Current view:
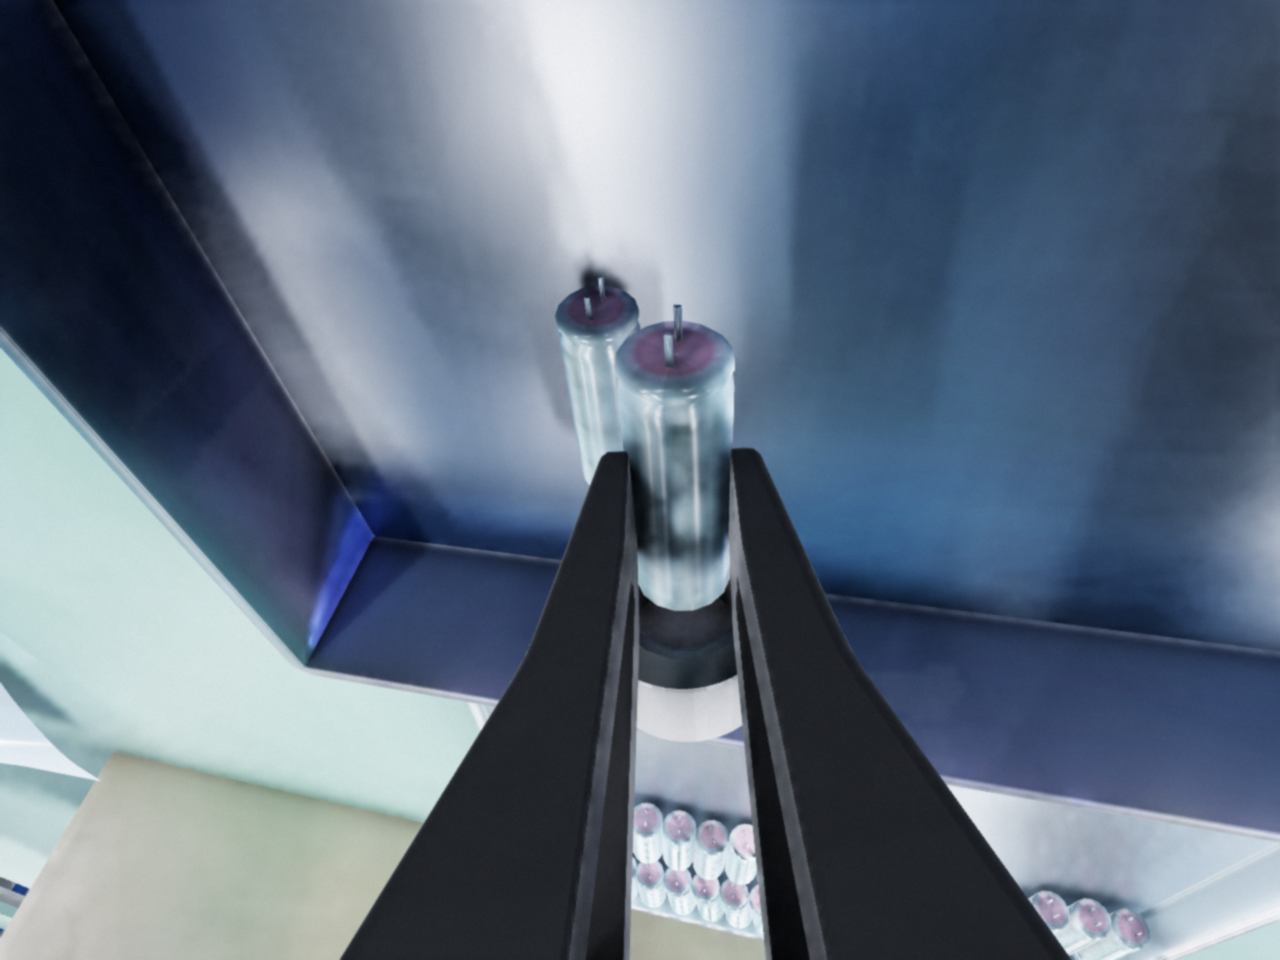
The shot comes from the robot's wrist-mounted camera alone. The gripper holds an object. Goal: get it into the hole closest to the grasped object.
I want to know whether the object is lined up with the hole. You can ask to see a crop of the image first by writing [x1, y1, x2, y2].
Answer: [460, 250, 920, 710]
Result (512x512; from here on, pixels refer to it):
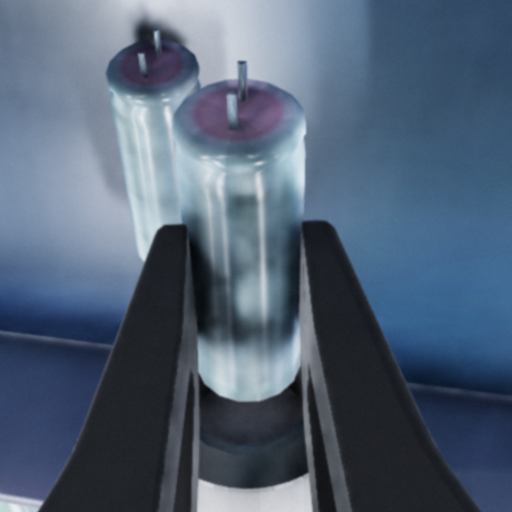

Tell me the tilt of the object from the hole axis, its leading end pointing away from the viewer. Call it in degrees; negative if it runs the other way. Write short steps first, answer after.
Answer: Leading end at (248,363)
30 mm back along its center line: (241,191)
If it were straight, that would be at (236,209)
The difference has a component of 18.0 px away from the viewer
At about 6.8 px/mm, that's 18.0 / 6.8 = 2.6 mm
Its rear end leans asin(2.6 / 30) = 5° that way, so its leading end points toward the viewer
Answer: -5

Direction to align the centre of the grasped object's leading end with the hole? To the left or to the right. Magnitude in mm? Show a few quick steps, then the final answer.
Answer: Leading end at (248,363), hole at (248,388)
Gap along the axis ≈ 2.6 mm
Pushed straight in, it lands at (249,374)
Its miss has a component of 2.0 px to the right
Scale that way ≈ 7.54 px/mm
Offset = 2.0 / 7.54 = 0.3 mm
Answer: Left, 0.3 mm

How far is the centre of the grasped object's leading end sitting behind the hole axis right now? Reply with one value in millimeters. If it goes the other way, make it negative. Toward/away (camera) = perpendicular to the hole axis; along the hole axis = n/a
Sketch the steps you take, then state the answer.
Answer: Leading end at (248,363), hole at (248,388)
Gap along the axis ≈ 2.6 mm
Pushed straight in, it lands at (249,374)
Its miss has a component of 13.8 px away from the viewer
Scale that way ≈ 6.45 px/mm
Offset = 13.8 / 6.45 = 2.1 mm
Answer: 2.1

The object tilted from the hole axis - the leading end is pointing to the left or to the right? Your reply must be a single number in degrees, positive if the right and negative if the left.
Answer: -1

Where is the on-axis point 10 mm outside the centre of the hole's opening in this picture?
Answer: (244,345)

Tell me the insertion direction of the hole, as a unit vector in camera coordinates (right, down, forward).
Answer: [0.08, 0.64, 0.77]

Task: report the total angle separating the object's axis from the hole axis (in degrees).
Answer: 5°
